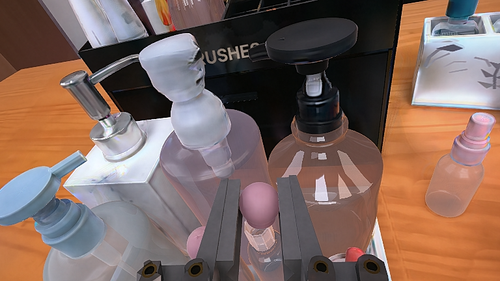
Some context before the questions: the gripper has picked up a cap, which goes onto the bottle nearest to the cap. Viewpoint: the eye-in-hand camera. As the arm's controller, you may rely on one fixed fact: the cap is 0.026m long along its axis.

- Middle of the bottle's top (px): (256, 224)
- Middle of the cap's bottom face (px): (260, 216)
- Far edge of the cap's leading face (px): (255, 205)
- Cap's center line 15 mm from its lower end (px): (259, 200)
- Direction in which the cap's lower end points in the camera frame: [0.07, 0.81, 0.58]
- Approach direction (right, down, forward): [0.24, 0.72, 0.65]
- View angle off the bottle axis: 32°
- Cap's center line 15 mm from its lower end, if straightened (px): (255, 203)
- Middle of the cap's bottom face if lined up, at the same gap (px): (253, 217)

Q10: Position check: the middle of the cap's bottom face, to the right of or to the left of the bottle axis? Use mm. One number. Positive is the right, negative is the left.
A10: 4

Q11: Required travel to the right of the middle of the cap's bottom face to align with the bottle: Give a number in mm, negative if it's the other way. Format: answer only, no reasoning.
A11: -4

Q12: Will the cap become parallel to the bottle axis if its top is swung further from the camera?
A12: No

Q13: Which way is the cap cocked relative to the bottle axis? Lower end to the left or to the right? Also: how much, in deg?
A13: 11° left

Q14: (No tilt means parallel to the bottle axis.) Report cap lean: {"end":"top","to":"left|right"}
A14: {"end":"top","to":"right"}
